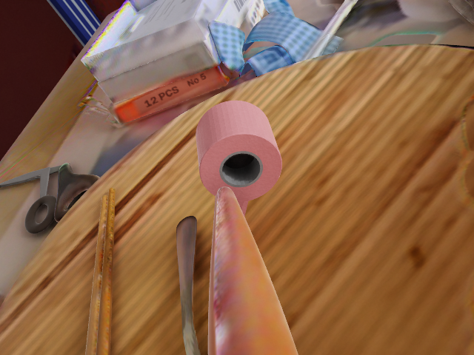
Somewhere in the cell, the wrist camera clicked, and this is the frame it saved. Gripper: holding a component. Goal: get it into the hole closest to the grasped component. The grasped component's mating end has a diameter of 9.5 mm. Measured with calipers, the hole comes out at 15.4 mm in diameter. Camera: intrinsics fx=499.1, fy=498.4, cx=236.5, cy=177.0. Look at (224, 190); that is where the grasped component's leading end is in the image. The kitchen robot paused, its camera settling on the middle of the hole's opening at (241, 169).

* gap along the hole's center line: 10.2 mm

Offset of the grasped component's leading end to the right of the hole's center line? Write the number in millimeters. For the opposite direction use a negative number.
-8.2

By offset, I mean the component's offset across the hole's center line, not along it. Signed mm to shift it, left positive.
-8.2 mm
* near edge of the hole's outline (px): (238, 153)
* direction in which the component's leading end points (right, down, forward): [-0.12, -0.57, 0.82]
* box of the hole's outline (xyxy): [222, 153, 260, 185]

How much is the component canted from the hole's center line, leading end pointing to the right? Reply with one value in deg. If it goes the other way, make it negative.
0
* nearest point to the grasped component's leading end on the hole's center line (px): (244, 184)
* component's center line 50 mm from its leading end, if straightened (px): (240, 287)
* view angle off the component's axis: 37 degrees
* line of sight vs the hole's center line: 35 degrees
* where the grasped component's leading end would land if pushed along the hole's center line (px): (221, 175)
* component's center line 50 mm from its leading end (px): (239, 286)
